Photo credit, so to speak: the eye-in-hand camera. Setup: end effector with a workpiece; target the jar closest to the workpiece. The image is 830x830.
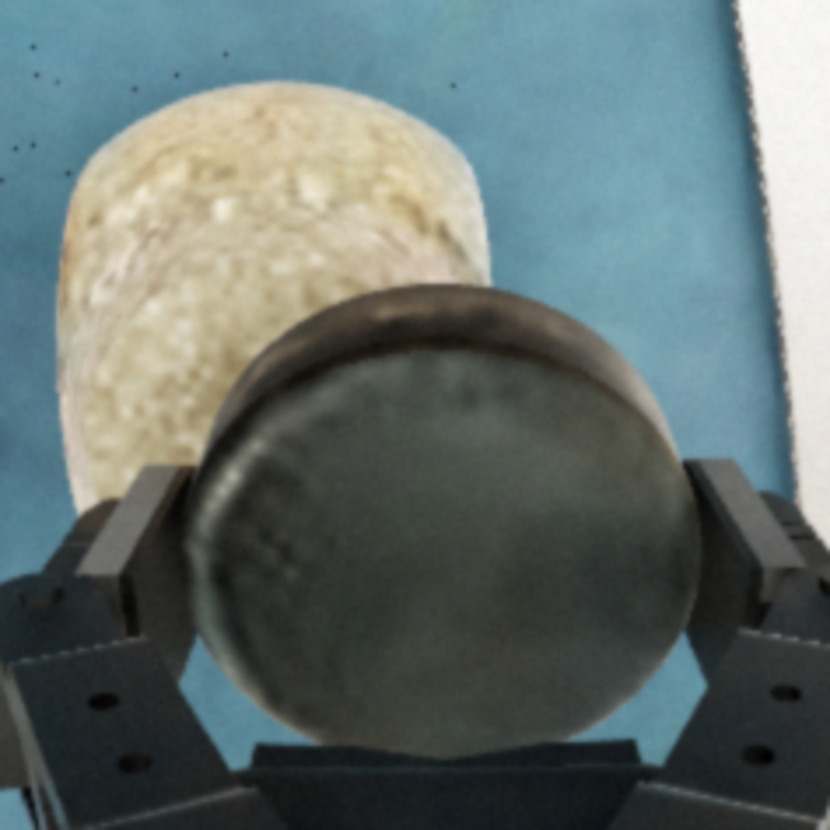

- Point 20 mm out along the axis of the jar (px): (269, 501)
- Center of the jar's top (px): (273, 448)
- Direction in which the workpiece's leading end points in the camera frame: [0.00, -0.40, 0.92]
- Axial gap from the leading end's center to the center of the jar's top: 9.8 mm
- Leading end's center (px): (439, 505)

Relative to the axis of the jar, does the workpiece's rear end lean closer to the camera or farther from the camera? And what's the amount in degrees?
Farther, 9°

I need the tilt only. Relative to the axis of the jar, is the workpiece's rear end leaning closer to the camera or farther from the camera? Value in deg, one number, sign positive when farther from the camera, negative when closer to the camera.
+9
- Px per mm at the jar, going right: 7.0

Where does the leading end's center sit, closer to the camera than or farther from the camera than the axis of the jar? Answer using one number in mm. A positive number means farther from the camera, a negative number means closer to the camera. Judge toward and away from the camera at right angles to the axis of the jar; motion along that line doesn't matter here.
+7.6
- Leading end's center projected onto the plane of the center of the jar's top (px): (432, 480)

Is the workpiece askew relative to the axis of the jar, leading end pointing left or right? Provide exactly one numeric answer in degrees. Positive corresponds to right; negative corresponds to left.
+7

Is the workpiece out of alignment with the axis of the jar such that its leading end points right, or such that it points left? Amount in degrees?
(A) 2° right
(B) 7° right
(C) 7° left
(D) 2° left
B
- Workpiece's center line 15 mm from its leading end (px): (440, 569)
